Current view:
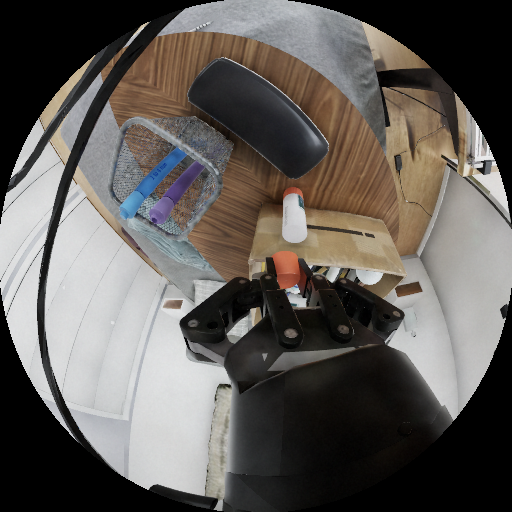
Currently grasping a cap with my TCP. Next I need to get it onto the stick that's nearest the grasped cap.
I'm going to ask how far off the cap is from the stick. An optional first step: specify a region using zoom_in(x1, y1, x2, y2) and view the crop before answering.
zoom_in(240, 220, 340, 320)
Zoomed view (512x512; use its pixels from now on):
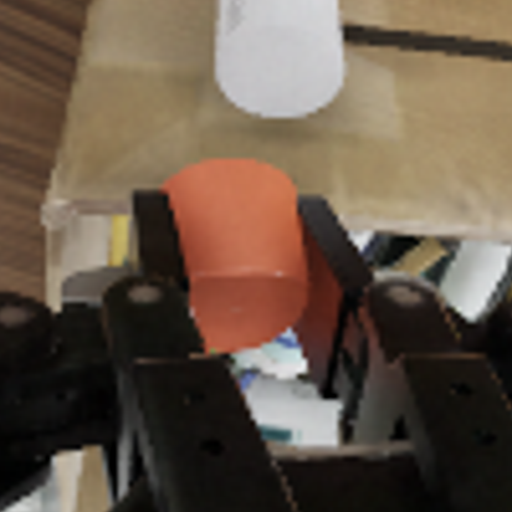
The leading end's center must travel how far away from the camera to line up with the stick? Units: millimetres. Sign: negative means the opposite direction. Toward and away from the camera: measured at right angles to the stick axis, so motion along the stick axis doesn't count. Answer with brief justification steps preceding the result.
Leading end at (226, 206), stick at (280, 73)
Gap along the axis ≈ 27.6 mm
Pushed straight on, it lands at (229, 103)
Its miss has a component of 30.8 px further from the camera
Scale that way ≈ 3.47 px/mm
Offset = 30.8 / 3.47 = 8.9 mm
Answer: -8.9
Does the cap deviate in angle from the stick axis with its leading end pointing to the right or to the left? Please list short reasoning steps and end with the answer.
Leading end at (226, 206)
20 mm back along its center line: (233, 293)
If it were straight, that would be at (221, 294)
The difference has a component of 11.7 px to the right
At about 5.61 px/mm, that's 11.7 / 5.61 = 2.1 mm
Its tail end leans asin(2.1 / 20) = 6° that way, so its leading end points to the left
Answer: Left
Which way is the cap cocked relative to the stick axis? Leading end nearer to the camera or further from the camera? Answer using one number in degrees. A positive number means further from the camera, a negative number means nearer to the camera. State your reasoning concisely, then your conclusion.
Leading end at (226, 206)
20 mm back along its center line: (233, 293)
If it were straight, that would be at (221, 294)
The difference has a component of 0.7 px nearer to the camera
At about 3.06 px/mm, that's 0.7 / 3.06 = 0.2 mm
Its tail end leans asin(0.2 / 20) = 1° that way, so its leading end points further from the camera
Answer: 1
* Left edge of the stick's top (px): (215, 72)
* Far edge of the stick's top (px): (278, 118)
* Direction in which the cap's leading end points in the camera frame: [0.03, -0.76, 0.65]
